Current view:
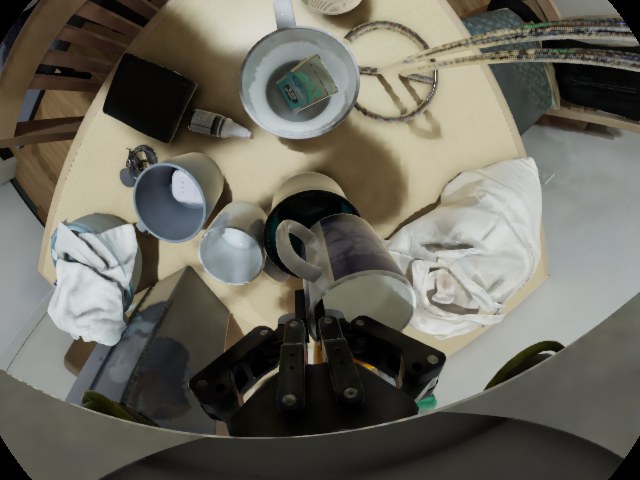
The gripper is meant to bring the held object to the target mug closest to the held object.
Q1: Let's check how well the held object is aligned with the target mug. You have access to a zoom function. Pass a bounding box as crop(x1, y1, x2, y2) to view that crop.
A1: crop(270, 150, 490, 370)
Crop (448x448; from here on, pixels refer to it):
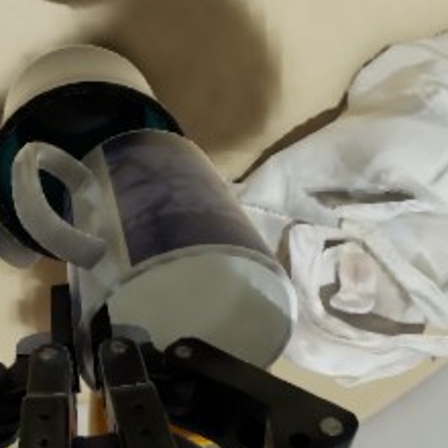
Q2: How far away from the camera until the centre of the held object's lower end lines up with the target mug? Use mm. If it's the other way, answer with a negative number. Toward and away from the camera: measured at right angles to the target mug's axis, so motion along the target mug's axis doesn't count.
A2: -7.4
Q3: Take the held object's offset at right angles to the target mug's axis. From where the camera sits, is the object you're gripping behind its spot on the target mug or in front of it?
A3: Behind
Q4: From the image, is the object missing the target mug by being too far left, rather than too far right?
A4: No
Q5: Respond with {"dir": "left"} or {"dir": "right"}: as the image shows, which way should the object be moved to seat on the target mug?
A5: {"dir": "left"}
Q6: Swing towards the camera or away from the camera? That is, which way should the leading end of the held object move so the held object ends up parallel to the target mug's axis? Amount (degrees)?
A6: 0°
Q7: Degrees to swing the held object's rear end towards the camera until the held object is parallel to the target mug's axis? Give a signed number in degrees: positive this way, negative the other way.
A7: 0
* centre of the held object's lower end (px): (142, 202)
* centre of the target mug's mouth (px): (90, 182)
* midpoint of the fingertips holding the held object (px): (79, 303)
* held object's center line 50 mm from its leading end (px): (164, 265)
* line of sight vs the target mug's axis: 29°
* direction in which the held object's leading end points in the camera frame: [-0.11, -0.47, 0.88]
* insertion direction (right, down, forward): [-0.09, -0.48, 0.87]
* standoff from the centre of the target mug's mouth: 16.7 mm
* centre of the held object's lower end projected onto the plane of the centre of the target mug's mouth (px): (136, 185)
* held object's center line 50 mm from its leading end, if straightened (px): (161, 267)
